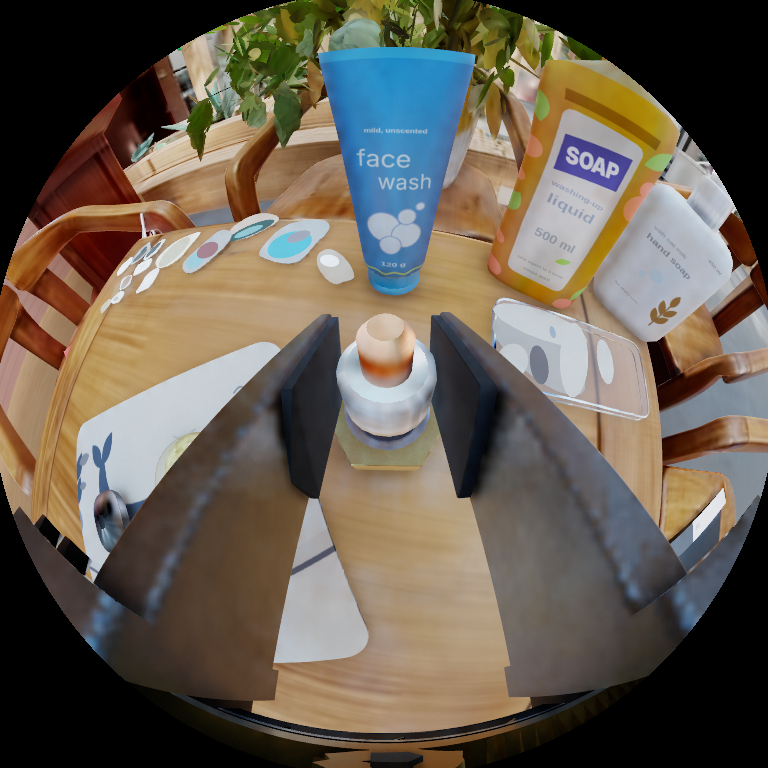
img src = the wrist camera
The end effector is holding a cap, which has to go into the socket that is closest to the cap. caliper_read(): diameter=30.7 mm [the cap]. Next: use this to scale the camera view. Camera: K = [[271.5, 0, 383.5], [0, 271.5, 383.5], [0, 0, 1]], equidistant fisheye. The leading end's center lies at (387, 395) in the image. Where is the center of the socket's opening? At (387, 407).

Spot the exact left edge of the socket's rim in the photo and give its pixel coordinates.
(352, 408)

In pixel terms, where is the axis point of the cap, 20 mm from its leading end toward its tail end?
(386, 363)

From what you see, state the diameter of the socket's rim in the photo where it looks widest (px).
69

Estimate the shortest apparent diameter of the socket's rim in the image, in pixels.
66

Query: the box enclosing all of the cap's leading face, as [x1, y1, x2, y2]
[344, 360, 430, 436]

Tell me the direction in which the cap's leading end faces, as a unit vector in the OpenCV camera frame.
[0.03, 0.51, 0.86]

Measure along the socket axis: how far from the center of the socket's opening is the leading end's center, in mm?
31.2 mm

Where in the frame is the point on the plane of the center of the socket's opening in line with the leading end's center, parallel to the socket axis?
(388, 417)

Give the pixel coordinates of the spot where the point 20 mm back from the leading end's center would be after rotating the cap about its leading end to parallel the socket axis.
(386, 372)

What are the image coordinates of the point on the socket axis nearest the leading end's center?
(386, 382)

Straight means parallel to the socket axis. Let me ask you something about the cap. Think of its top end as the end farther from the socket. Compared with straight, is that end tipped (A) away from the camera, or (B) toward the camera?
A

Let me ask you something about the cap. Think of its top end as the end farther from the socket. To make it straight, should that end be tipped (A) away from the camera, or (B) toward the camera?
B

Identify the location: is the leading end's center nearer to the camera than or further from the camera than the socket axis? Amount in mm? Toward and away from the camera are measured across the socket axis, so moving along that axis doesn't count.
5.2 mm nearer

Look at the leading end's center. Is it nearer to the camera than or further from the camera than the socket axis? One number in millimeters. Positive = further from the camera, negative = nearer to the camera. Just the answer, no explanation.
-5.2
